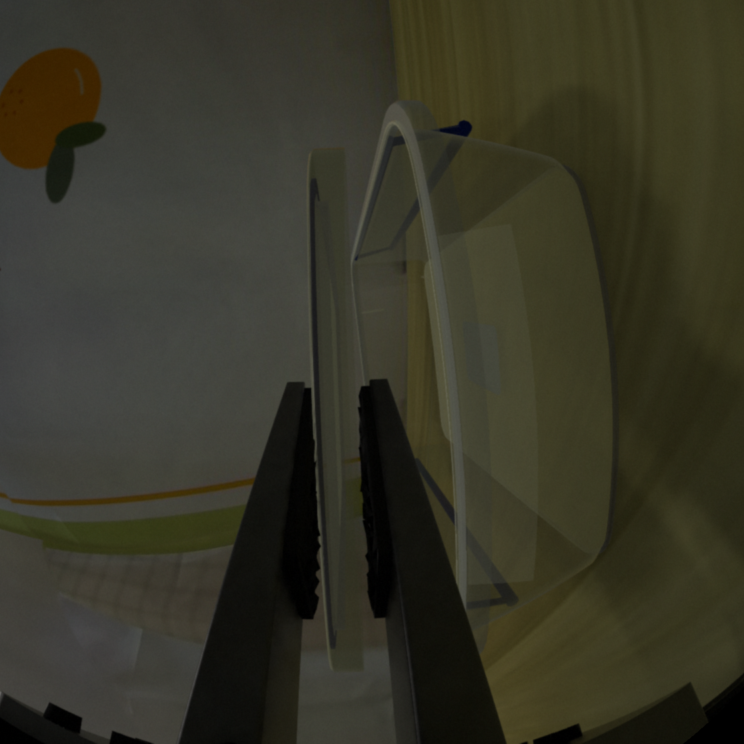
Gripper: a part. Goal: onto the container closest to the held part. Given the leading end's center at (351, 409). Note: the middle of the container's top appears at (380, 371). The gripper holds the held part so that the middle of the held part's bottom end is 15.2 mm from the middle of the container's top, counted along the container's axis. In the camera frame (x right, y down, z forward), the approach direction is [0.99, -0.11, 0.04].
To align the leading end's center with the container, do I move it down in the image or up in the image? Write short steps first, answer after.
Leading end at (351, 409), container at (380, 371)
Gap along the axis ≈ 15.2 mm
Pushed straight on, it lands at (384, 404)
Its miss has a component of 33.5 px down in the image
Scale that way ≈ 2.2 px/mm
Offset = 33.5 / 2.2 = 15.2 mm
=> Up
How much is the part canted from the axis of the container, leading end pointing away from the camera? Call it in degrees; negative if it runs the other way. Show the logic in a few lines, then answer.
If it were straight, the part would be seen about 88° from end-on
It's seen about 89° from end-on
Its tail end leans 89 - 88 = 1° away from the camera, so its leading end points toward the camera
=> -1
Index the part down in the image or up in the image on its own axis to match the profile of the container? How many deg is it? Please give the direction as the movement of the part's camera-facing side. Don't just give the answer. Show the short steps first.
Across its leading end, its midline runs from (344, 249) to (356, 558)
Matched to the container, that would run from (344, 244) to (356, 551)
So it's rolled about 5° up in the image
=> Down, 5°
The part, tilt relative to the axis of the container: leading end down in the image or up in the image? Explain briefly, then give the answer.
Leading end at (351, 409)
10 mm back along its center line: (328, 410)
If it were straight, that would be at (328, 411)
The difference has a component of 1.8 px up in the image
At about 2.21 px/mm, that's 1.8 / 2.21 = 0.8 mm
Its tail end leans asin(0.8 / 10) = 5° that way, so its leading end points down in the image
=> Down
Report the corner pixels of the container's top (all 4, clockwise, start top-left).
(399, 47), (462, 694), (371, 454), (349, 261)
